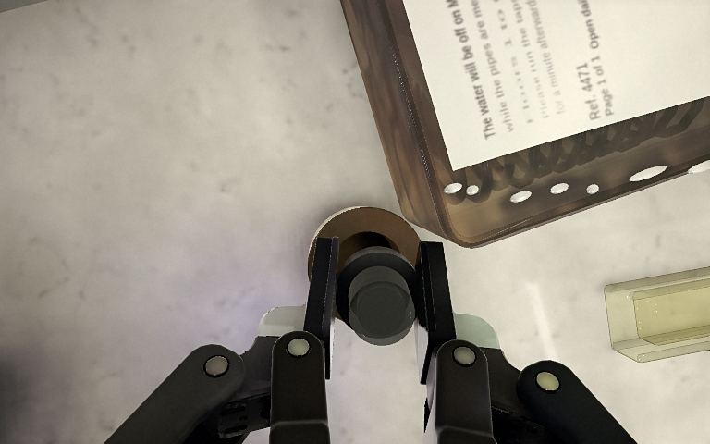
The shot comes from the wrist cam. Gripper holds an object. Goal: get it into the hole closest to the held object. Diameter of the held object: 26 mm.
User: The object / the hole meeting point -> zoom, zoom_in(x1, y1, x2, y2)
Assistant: zoom_in(290, 170, 440, 320)
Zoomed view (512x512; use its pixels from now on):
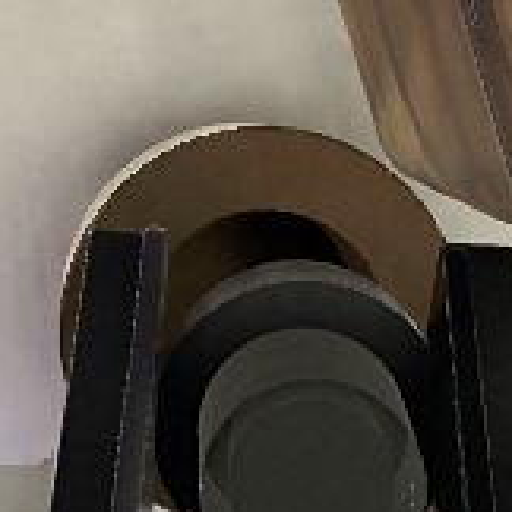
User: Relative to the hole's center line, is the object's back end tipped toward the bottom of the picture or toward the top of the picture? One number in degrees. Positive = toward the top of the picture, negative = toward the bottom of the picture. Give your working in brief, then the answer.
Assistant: Leading end at (296, 393)
30 mm back along its center line: (307, 463)
If it were straight, that would be at (342, 453)
The difference has a component of 9.4 px toward the bottom of the picture
At about 12.66 px/mm, that's 9.4 / 12.66 = 0.7 mm
Its back end leans asin(0.7 / 30) = 1° that way, so its leading end points toward the top of the picture
=> -1
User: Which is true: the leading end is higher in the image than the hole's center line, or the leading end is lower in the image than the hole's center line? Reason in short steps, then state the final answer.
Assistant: Leading end at (296, 393), hole at (264, 330)
Gap along the axis ≈ 24.1 mm
Pushed straight in, it lands at (270, 357)
Its miss has a component of 26.9 px toward the bottom of the picture
Scale that way ≈ 9.21 px/mm
Offset = 26.9 / 9.21 = 2.9 mm
=> lower
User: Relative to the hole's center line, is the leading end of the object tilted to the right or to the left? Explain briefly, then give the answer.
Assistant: Leading end at (296, 393)
30 mm back along its center line: (307, 463)
If it were straight, that would be at (342, 453)
The difference has a component of 34.7 px to the left
At about 12.66 px/mm, that's 34.7 / 12.66 = 2.7 mm
Its back end leans asin(2.7 / 30) = 5° that way, so its leading end points to the right
=> right
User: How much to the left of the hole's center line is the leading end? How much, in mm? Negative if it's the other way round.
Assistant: -0.6
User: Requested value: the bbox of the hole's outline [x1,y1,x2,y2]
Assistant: [141, 210, 386, 451]
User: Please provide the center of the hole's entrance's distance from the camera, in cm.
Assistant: 19.7 cm
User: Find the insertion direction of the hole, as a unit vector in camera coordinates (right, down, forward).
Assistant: [-0.08, -0.04, 1.00]
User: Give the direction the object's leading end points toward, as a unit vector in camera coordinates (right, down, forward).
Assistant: [0.01, -0.06, 1.00]
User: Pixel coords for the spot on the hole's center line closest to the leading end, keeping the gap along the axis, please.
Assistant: (290, 362)
